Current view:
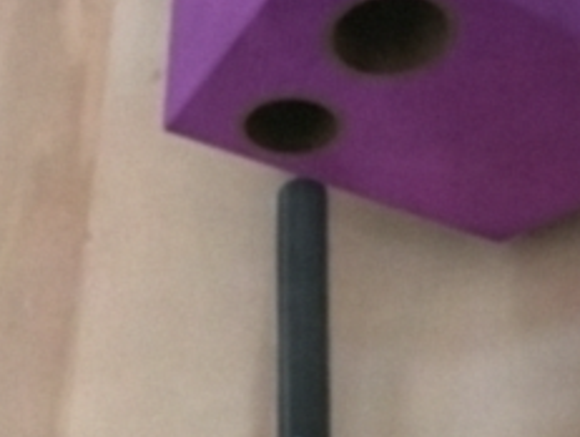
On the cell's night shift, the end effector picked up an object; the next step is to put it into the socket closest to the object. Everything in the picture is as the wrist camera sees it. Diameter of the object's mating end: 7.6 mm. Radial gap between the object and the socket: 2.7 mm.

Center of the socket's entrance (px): (290, 128)
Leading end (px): (301, 178)
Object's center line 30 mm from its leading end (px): (303, 404)
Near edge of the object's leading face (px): (302, 168)
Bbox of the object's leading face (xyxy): [276, 168, 327, 187]
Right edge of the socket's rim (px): (338, 128)
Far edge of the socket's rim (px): (289, 153)
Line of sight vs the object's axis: 71°
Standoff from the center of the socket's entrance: 8.9 mm
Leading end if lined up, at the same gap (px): (286, 189)
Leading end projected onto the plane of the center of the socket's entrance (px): (305, 115)
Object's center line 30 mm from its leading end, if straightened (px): (287, 399)
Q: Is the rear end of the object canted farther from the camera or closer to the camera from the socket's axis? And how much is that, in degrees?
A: Farther, 9°
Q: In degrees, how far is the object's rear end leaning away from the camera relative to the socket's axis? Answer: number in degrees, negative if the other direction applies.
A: 9
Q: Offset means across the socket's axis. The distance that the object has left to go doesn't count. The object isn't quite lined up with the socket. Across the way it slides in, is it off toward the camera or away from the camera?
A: toward
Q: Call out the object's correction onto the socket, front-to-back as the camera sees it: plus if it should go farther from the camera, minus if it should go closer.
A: +3.0 mm
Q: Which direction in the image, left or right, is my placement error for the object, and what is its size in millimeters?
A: Right, 1.9 mm
